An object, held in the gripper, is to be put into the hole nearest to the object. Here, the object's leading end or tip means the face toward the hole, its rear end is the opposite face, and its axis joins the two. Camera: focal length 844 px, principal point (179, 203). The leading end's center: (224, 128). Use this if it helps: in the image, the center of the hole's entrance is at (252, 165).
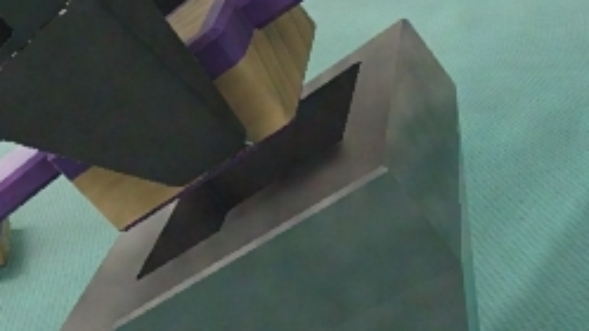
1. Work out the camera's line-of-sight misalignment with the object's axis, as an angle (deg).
74°

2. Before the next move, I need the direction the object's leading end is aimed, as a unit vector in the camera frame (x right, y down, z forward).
[0.65, 0.70, 0.30]

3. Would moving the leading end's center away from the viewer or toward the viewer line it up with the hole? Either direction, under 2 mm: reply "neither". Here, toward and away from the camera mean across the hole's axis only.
neither

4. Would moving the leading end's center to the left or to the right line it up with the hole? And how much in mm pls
left, 0.2 mm

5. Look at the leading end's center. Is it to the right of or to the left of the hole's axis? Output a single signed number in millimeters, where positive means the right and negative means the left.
0.2

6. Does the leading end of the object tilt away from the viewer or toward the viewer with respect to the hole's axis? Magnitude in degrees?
away, 5°

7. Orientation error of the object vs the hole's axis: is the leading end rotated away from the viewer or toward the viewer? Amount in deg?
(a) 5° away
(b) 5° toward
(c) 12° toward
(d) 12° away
a

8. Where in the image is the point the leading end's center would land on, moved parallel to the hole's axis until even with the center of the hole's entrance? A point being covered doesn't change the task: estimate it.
(253, 164)

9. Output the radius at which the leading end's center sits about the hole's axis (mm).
0.4 mm
